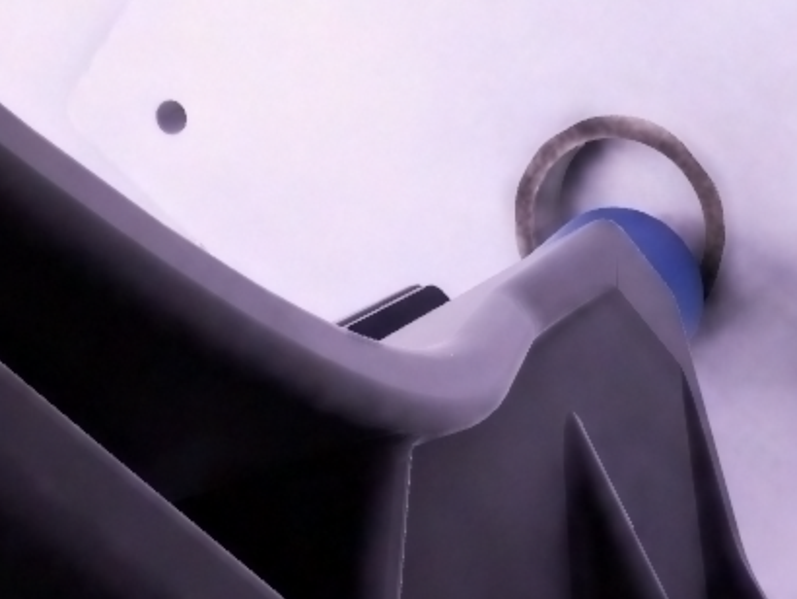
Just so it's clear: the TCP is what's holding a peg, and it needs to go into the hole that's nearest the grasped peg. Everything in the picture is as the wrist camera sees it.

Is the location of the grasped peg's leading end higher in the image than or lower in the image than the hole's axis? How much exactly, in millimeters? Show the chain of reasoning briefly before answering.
Leading end at (622, 288), hole at (617, 228)
Gap along the axis ≈ 2.9 mm
Pushed straight in, it lands at (631, 280)
Its miss has a component of 51.1 px toward the bottom of the picture
Scale that way ≈ 10.15 px/mm
Offset = 51.1 / 10.15 = 5.0 mm
Answer: Lower, 5.0 mm
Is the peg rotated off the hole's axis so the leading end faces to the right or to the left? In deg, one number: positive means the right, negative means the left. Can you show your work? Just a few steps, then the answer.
Leading end at (622, 288)
10 mm back along its center line: (592, 319)
If it were straight, that would be at (586, 316)
The difference has a component of 6.2 px to the right
At about 10.53 px/mm, that's 6.2 / 10.53 = 0.6 mm
Its rear end leans asin(0.6 / 10) = 3° that way, so its leading end points to the left
Answer: -3
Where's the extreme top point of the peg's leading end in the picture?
(621, 205)
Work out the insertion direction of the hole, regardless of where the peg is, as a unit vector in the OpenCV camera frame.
[0.35, -0.10, 0.93]
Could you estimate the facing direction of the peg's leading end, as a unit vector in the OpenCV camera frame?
[0.30, -0.12, 0.95]
